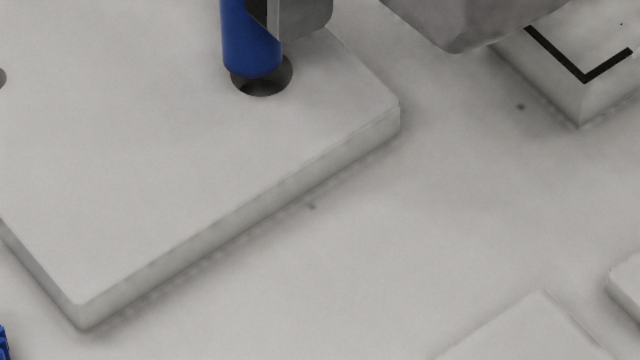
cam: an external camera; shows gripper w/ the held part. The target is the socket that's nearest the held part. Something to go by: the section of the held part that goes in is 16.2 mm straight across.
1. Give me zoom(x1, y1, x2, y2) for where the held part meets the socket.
zoom(170, 0, 310, 140)
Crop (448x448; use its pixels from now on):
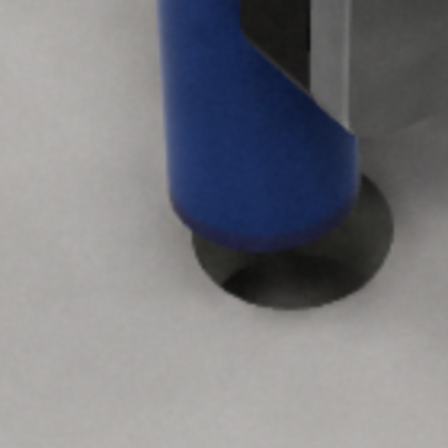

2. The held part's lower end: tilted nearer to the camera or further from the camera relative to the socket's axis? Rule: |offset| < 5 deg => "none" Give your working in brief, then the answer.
If it were straight, the held part would be seen about 39° from end-on
It's seen about 46° from end-on
Its upper end leans 46 - 39 = 7° further from the camera, so its lower end points nearer to the camera
Answer: Nearer

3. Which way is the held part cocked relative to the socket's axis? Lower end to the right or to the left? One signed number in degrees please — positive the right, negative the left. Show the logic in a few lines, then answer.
Lower end at [264, 189]
10 mm back along its center line: [259, 102]
If it were straight, that would be at [259, 113]
The difference has a component of 0.3 px to the left
At about 12.03 px/mm, that's 0.3 / 12.03 = 0.0 mm
Its upper end leans asin(0.0 / 10) = 0° that way
Answer: 0

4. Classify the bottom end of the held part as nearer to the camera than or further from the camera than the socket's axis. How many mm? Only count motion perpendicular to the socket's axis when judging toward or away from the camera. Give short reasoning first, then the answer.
Lower end at [264, 189], socket at [292, 230]
Gap along the axis ≈ 2.9 mm
Pushed straight in, it lands at [265, 210]
Its miss has a component of 21.0 px further from the camera
Scale that way ≈ 9.24 px/mm
Offset = 21.0 / 9.24 = 2.3 mm
Answer: 2.3 mm further

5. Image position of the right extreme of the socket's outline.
[392, 225]

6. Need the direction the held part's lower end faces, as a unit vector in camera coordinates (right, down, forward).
[0.02, 0.68, 0.73]
